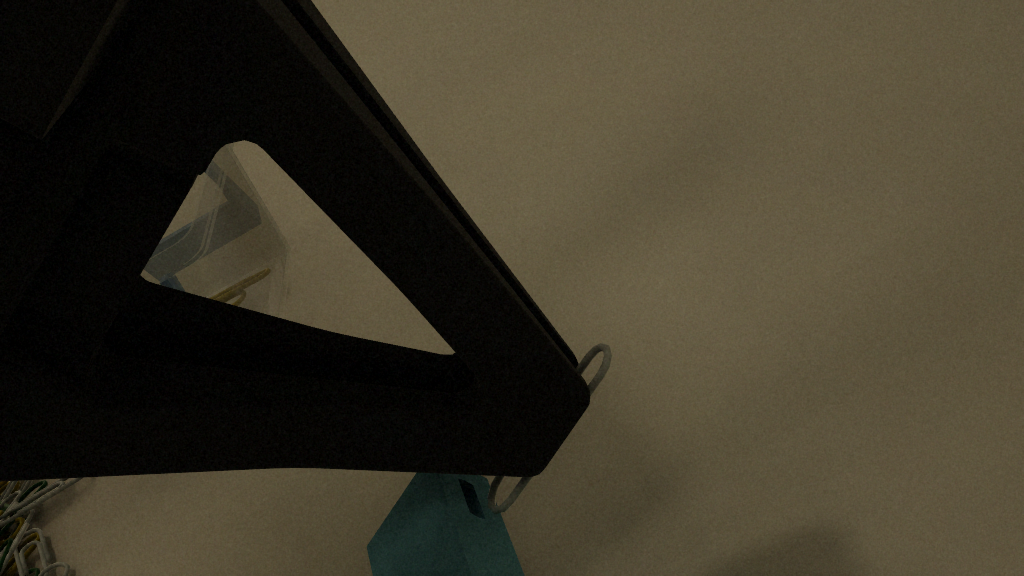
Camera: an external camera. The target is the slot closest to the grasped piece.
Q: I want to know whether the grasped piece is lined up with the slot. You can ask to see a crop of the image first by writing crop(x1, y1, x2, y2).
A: crop(400, 310, 660, 570)
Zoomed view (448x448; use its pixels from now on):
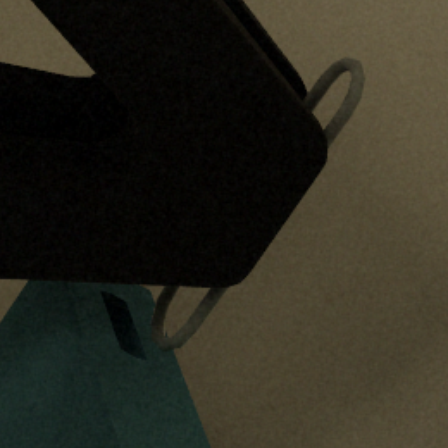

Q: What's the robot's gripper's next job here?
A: Shift the grasped piece 3.0 mm to the left and 1.6 mm further from the camera. Then guide it straight in.

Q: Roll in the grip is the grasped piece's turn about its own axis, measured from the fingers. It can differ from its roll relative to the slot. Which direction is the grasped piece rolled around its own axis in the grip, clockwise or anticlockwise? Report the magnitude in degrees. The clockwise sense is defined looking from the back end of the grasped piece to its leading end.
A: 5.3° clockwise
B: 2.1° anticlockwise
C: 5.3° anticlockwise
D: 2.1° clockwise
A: C

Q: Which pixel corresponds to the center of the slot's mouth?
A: (123, 324)

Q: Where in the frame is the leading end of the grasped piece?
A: (154, 344)

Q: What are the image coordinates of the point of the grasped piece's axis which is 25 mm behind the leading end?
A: (328, 101)

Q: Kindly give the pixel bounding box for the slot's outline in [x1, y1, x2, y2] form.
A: [101, 291, 146, 359]

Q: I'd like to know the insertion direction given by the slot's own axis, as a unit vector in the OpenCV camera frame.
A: [-0.54, 0.81, 0.22]

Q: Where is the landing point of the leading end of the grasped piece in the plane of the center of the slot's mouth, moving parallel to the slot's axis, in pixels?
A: (149, 351)

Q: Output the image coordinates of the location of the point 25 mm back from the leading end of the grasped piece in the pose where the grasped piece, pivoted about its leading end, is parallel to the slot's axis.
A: (325, 99)
